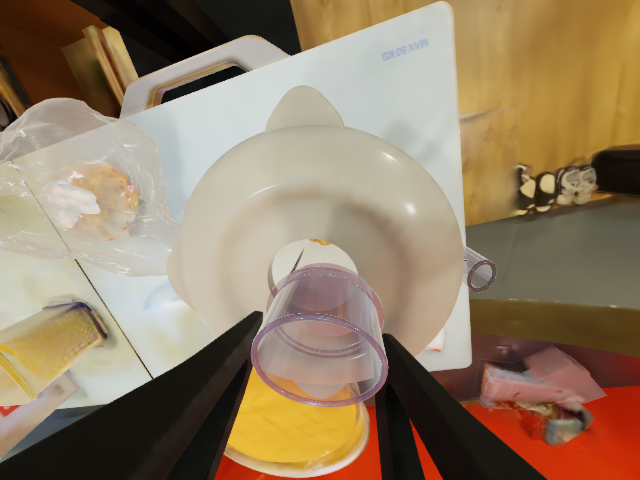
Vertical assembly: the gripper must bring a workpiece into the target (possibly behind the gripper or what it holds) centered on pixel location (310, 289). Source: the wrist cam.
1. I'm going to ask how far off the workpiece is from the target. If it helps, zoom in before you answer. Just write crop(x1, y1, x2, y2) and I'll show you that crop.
crop(150, 100, 530, 480)
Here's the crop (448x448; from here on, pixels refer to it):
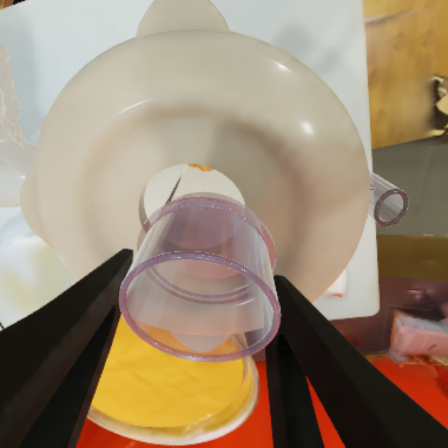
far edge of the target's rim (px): (174, 309)
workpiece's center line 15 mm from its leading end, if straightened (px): (203, 268)
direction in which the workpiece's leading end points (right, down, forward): [0.11, -0.44, 0.89]
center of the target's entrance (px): (189, 223)
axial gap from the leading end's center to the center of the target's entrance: 7 mm
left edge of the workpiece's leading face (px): (153, 228)
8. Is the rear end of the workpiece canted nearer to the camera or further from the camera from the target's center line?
further
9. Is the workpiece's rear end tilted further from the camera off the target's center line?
yes
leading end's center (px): (207, 239)
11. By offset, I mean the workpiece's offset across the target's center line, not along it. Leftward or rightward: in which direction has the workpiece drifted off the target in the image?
Rightward
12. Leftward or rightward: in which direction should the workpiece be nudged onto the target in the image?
Leftward
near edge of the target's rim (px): (209, 105)
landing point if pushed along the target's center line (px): (208, 228)
